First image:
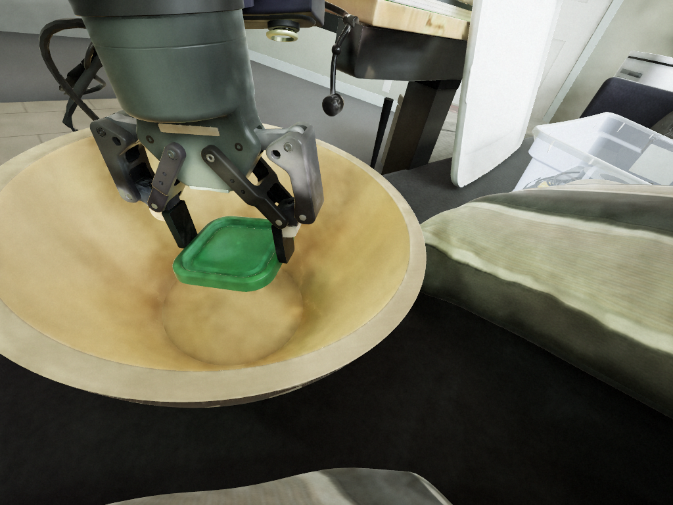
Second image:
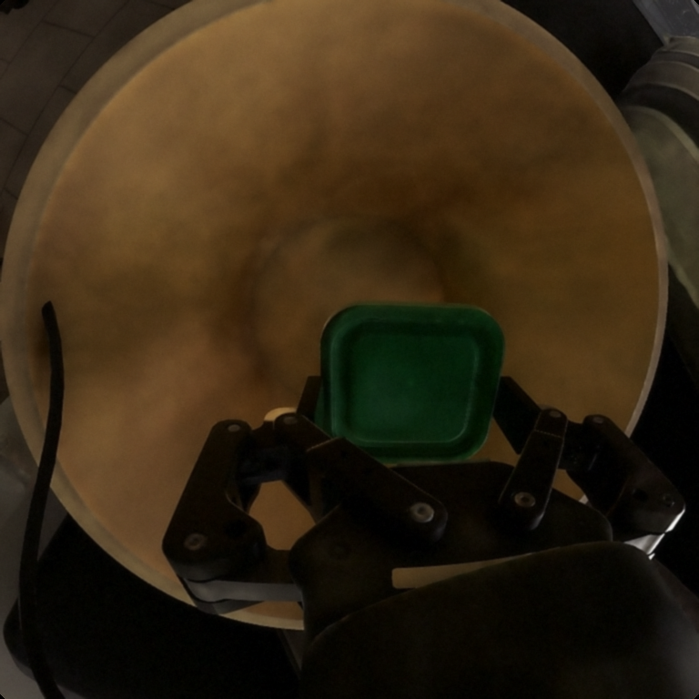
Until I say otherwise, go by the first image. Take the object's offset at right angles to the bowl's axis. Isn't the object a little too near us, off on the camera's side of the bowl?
Yes
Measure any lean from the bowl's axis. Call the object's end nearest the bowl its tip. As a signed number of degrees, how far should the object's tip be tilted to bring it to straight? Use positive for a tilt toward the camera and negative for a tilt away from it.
-4°
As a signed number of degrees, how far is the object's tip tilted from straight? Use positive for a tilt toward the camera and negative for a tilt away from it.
+4°
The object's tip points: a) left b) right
b
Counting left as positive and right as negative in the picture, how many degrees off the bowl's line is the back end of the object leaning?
13°
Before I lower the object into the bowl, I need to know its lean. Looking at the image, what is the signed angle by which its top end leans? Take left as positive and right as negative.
13°
